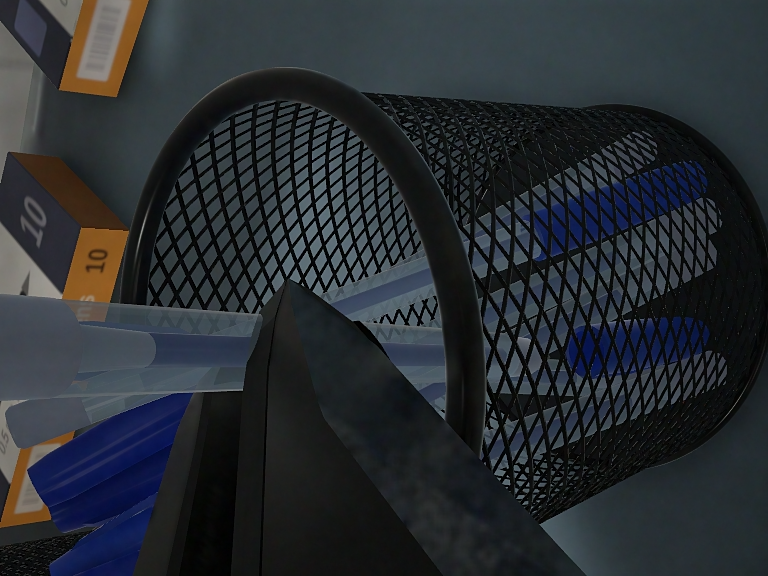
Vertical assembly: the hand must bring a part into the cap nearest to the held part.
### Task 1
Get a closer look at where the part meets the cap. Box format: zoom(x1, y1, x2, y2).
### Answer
zoom(350, 200, 610, 460)
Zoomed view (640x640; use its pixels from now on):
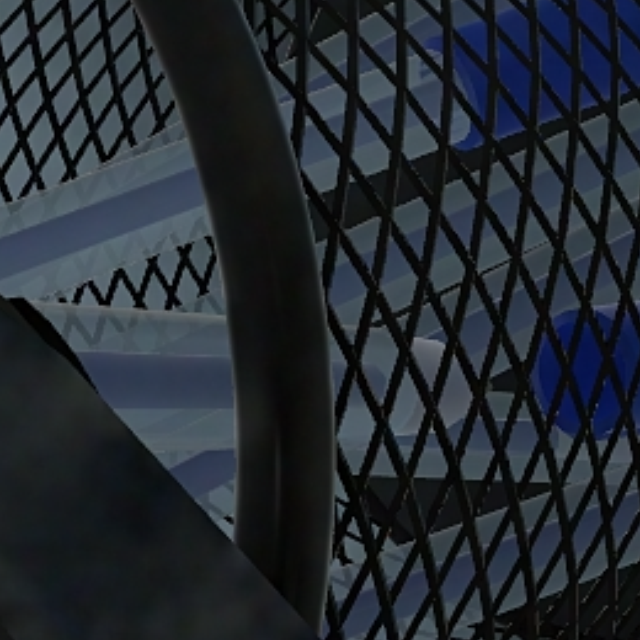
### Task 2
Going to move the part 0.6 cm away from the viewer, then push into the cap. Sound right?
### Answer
Not yet. That move goes the wrong way. Tilt the part's back end 3° toward the bottom of the picture and 19° away from the viewer, pivoting on its leading end. Shift the part 0.6 cm toward the viewer. Then push it straight in.
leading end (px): (488, 387)
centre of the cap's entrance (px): (581, 372)
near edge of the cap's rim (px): (625, 366)
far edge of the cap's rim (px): (539, 378)
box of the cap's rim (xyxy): [538, 321, 626, 423]
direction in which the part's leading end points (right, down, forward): [0.48, 0.07, 0.88]
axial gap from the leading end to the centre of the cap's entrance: 0.3 cm
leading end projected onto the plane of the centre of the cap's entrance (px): (511, 383)
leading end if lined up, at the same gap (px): (559, 375)
